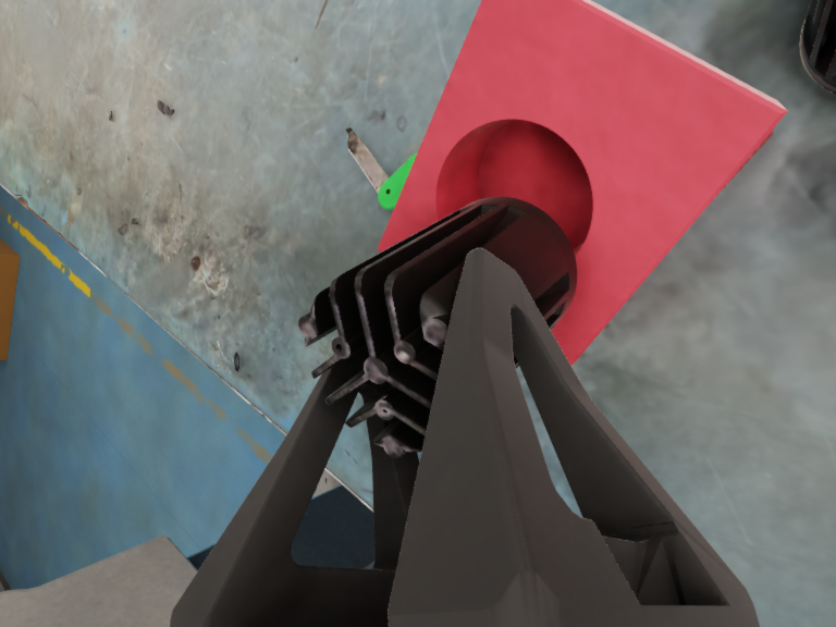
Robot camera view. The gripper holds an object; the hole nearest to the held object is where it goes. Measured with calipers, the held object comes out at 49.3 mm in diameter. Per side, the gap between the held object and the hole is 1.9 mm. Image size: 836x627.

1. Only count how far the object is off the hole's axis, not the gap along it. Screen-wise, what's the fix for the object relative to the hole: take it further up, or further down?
Take it further up on the screen.

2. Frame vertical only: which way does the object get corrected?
Toward the top

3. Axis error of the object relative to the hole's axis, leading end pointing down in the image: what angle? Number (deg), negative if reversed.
2

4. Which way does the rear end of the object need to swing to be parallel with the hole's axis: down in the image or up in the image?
Down
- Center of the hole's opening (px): x=508, y=206
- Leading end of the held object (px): x=502, y=271
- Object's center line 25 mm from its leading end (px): x=471, y=295
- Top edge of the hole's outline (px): x=515, y=119
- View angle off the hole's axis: 24 degrees
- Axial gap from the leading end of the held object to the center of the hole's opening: 5 mm
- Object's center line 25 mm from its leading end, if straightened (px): x=470, y=297
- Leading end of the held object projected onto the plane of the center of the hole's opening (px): x=507, y=267
